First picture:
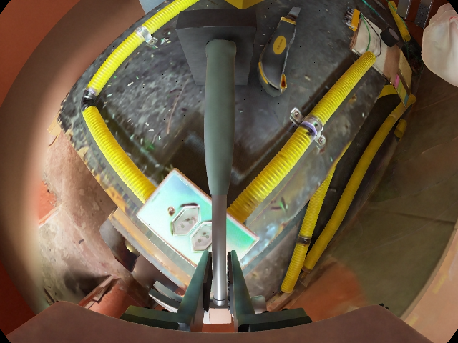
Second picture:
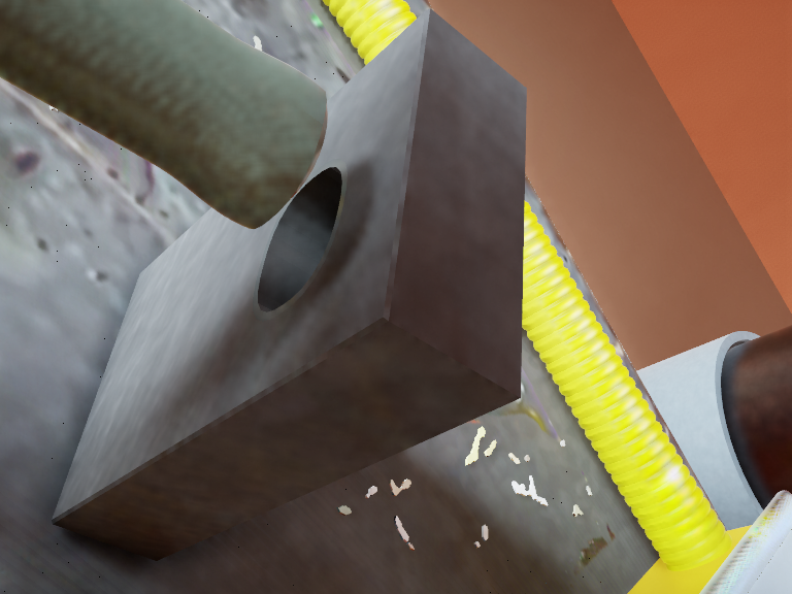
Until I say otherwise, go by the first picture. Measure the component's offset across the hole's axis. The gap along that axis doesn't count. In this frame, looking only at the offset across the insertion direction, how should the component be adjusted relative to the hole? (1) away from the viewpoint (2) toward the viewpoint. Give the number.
1
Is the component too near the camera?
Yes
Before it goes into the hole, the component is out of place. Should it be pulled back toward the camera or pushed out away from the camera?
Pushed out
